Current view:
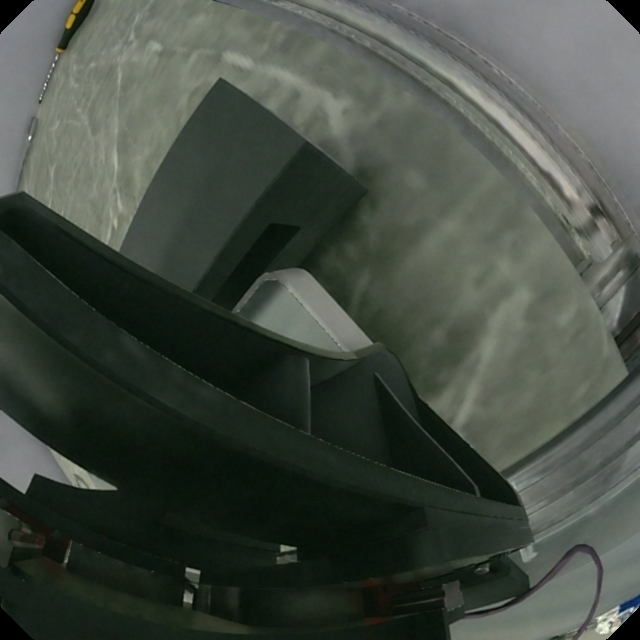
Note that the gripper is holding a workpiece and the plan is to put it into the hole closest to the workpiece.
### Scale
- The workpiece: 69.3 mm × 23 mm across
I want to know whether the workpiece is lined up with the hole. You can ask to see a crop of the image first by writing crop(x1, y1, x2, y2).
crop(130, 160, 370, 400)
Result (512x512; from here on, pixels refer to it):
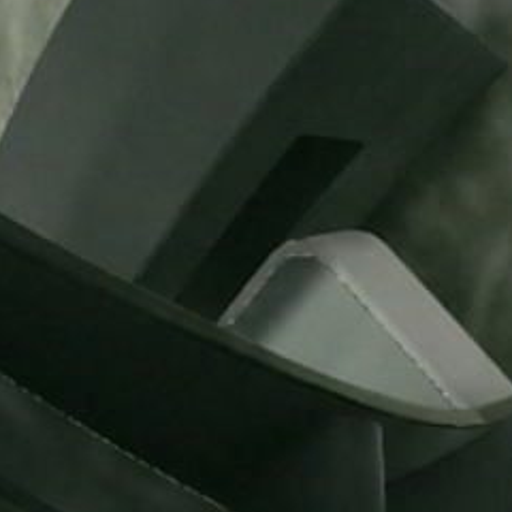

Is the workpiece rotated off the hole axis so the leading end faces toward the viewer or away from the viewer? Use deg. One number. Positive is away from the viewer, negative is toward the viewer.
1

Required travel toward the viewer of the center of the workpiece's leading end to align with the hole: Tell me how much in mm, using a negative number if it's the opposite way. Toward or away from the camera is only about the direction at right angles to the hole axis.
20

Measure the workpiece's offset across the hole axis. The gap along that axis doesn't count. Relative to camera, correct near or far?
Near
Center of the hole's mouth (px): [217, 286]
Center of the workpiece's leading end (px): [232, 330]
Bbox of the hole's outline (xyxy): [94, 134, 369, 418]
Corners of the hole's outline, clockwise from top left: [299, 134], [369, 140], [171, 381], [94, 418]
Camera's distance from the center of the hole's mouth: 11.6 cm
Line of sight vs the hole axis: 72°
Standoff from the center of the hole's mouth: 3 mm
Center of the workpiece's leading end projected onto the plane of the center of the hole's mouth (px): [222, 319]
